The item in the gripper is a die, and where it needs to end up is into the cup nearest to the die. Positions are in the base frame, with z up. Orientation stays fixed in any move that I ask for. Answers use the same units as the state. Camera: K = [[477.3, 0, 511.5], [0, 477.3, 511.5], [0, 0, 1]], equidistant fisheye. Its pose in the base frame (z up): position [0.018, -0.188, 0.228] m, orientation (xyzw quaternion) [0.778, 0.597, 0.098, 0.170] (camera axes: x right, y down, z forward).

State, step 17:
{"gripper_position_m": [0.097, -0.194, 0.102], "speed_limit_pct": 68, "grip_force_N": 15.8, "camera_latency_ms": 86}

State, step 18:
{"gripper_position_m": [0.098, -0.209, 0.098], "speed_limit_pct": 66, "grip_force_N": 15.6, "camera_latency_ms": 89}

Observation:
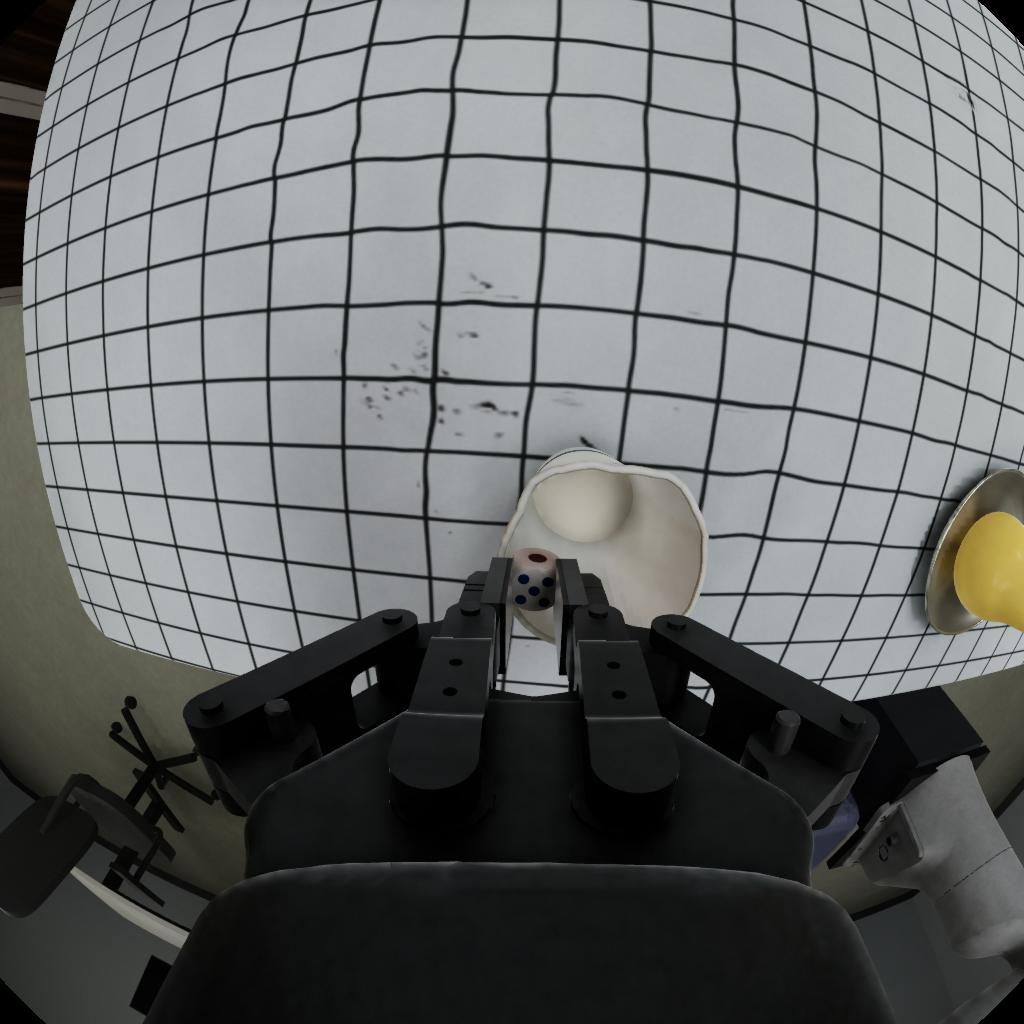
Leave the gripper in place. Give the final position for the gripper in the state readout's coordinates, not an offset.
[0.098, -0.209, 0.098]
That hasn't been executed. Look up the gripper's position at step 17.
[0.097, -0.194, 0.102]
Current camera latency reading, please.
89 ms
